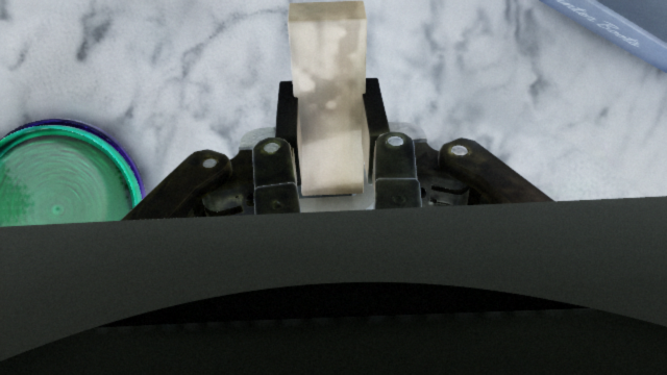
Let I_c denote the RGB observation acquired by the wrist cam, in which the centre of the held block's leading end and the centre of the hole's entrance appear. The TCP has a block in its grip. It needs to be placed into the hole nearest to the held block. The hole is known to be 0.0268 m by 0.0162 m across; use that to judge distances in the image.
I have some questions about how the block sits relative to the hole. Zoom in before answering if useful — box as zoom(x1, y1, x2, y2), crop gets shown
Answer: zoom(190, 0, 480, 290)
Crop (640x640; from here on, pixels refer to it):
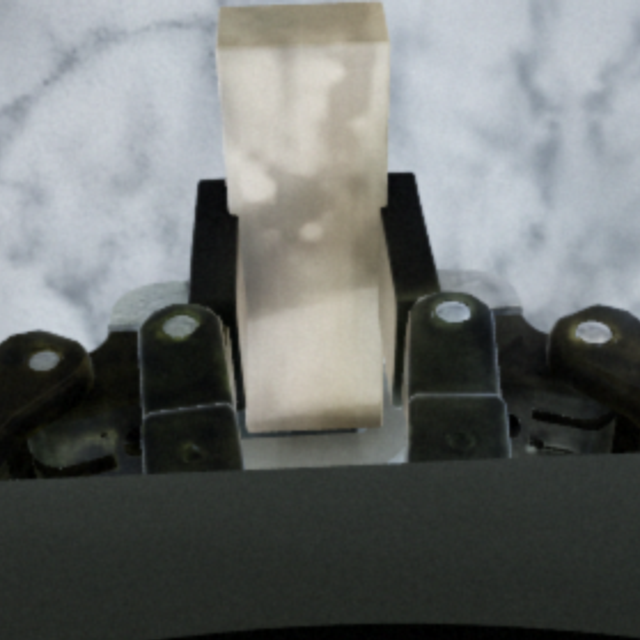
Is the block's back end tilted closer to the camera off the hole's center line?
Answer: Yes
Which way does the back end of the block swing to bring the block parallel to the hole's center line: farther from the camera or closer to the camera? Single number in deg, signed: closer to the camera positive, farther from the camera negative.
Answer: -5.1
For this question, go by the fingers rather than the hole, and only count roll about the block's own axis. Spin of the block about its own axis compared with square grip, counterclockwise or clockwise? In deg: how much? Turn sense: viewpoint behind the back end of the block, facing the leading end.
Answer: 0.6 deg clockwise
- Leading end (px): (313, 405)
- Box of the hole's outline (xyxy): [222, 381, 366, 440]
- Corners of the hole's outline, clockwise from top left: (222, 389), (358, 381), (366, 431), (222, 440)
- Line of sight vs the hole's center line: 53.3 deg
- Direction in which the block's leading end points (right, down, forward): [0.02, 0.74, 0.67]
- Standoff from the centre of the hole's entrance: 1.2 mm
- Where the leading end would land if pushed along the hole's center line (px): (313, 410)
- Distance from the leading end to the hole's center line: 4.1 mm
